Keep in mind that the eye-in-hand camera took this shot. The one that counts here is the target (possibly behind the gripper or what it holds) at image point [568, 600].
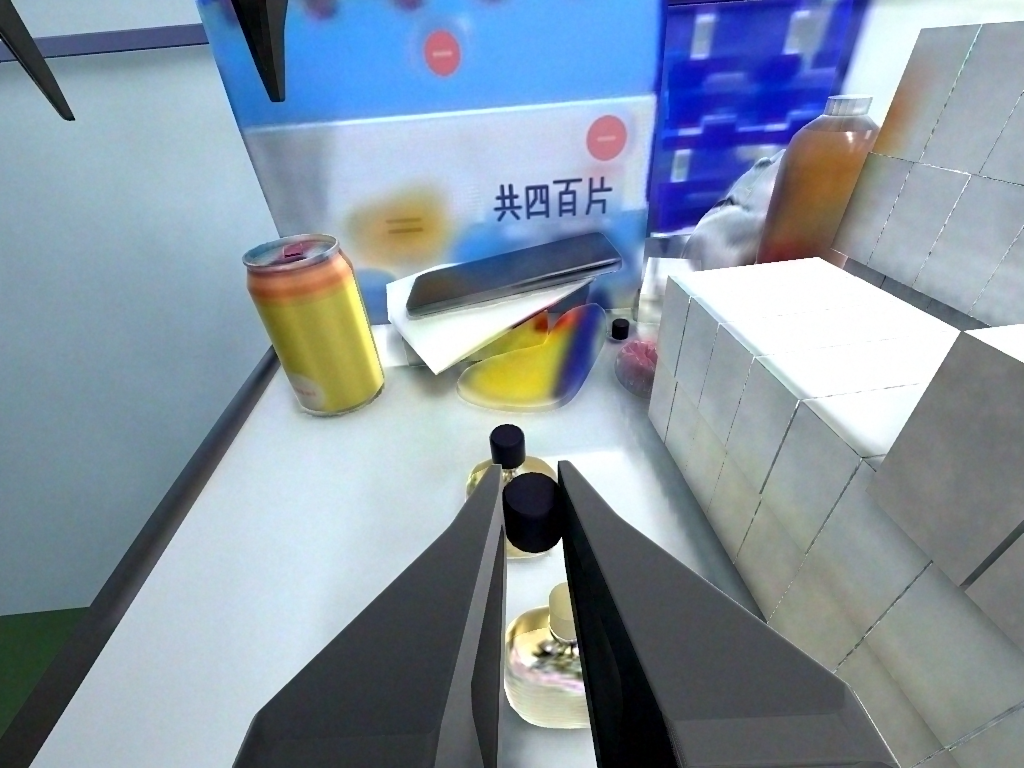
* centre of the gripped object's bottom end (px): (534, 528)
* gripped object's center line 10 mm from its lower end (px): (532, 503)
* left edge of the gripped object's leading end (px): (505, 528)
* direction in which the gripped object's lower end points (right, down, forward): [0.07, 0.81, 0.58]

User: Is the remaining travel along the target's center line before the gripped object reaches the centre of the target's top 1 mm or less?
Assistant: no
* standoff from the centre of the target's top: 31.6 mm
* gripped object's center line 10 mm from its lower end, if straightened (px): (532, 503)
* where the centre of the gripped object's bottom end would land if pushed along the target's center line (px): (538, 592)

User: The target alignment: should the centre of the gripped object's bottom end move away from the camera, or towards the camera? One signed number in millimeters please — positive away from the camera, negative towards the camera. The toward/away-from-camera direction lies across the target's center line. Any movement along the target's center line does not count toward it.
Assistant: -2.3

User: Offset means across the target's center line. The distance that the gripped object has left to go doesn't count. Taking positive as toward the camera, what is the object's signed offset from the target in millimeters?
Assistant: -2.3 mm

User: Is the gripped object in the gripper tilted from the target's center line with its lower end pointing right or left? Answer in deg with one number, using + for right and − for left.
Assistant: 0
